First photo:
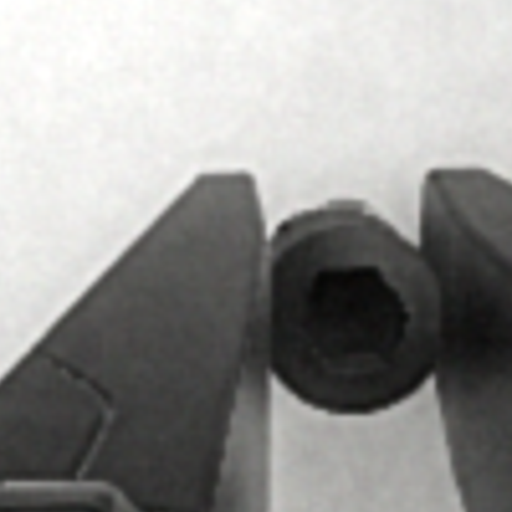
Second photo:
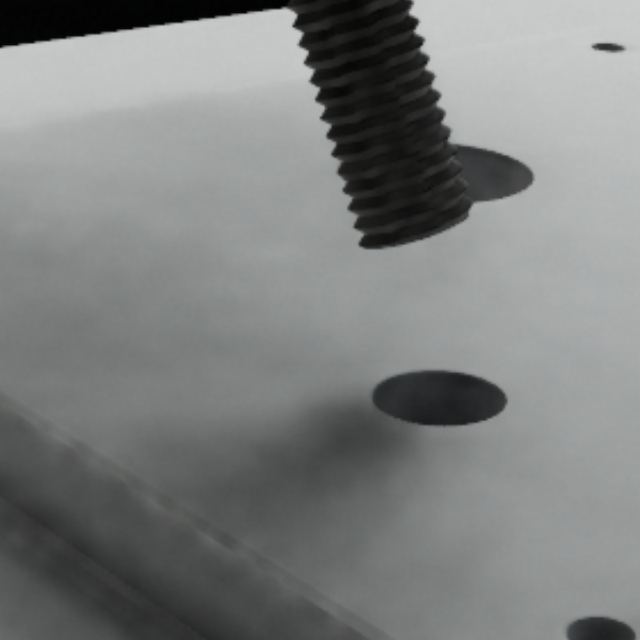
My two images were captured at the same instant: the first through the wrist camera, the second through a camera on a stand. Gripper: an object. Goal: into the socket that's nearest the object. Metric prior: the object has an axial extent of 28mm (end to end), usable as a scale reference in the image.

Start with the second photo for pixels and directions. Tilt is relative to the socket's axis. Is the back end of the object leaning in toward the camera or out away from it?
away
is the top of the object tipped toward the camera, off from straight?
no
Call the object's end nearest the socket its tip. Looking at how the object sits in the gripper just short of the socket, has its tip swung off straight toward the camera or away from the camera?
Its tip has swung 7° toward the camera.
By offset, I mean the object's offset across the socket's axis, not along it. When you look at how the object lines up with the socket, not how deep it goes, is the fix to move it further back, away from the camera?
No
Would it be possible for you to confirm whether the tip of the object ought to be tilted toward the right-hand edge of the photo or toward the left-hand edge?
It ought to be tilted toward the left-hand edge.
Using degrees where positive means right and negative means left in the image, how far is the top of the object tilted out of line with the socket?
-19°
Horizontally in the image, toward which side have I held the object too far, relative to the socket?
The left.
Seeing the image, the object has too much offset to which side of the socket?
The left
